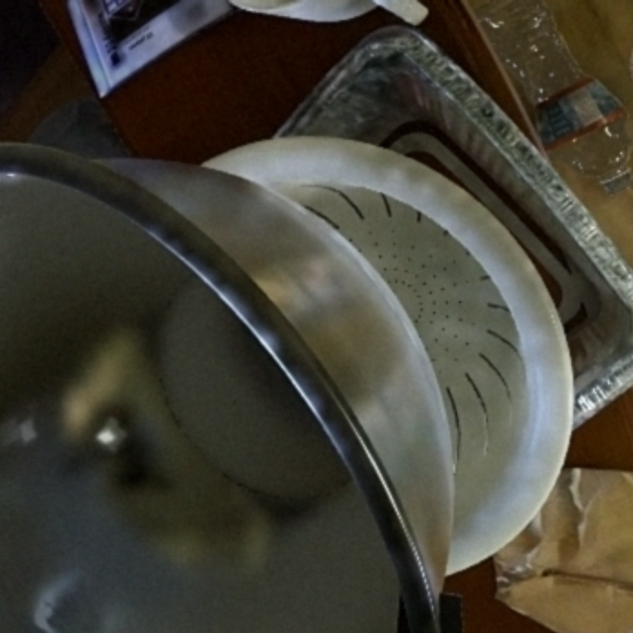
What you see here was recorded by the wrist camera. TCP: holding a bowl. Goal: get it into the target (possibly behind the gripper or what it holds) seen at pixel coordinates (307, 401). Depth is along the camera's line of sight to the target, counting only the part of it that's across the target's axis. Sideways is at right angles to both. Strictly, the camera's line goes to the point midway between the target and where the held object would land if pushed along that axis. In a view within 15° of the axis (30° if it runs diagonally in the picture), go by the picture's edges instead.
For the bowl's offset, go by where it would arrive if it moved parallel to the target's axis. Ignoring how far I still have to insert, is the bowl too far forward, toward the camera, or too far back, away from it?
It's too far forward.
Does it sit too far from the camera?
No.
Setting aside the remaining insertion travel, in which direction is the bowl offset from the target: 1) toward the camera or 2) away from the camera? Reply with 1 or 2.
1
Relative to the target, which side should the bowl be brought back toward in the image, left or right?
Right
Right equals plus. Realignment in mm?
22 mm
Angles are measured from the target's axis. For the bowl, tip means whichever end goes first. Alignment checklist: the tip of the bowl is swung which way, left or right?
right
